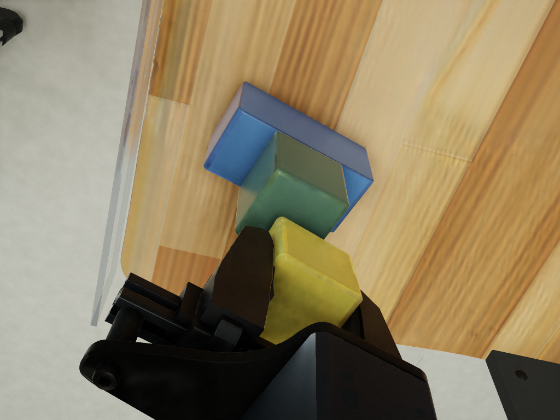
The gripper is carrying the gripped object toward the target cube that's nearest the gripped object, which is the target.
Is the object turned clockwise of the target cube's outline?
Yes.

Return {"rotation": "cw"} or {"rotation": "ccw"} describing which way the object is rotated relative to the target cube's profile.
{"rotation": "cw"}

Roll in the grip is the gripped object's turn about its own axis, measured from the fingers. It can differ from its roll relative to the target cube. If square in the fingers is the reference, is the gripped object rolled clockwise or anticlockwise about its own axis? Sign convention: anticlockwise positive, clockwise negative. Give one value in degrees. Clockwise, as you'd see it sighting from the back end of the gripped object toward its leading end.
-1

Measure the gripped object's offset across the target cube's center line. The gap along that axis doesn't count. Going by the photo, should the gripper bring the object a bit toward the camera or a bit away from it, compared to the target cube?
A bit toward the camera, 14 mm.

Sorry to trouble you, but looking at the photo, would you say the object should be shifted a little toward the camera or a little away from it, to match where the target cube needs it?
toward

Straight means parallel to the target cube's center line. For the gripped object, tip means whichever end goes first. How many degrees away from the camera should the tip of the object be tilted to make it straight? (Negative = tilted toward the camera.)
-11°

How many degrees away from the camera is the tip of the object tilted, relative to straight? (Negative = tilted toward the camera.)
11°
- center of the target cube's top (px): (291, 220)
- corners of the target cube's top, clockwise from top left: (277, 168), (351, 206), (304, 267), (233, 234)
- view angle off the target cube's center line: 34°
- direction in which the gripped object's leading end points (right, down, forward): [-0.02, -0.38, 0.92]
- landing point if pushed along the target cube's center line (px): (291, 252)
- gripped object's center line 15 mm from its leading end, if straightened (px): (293, 297)
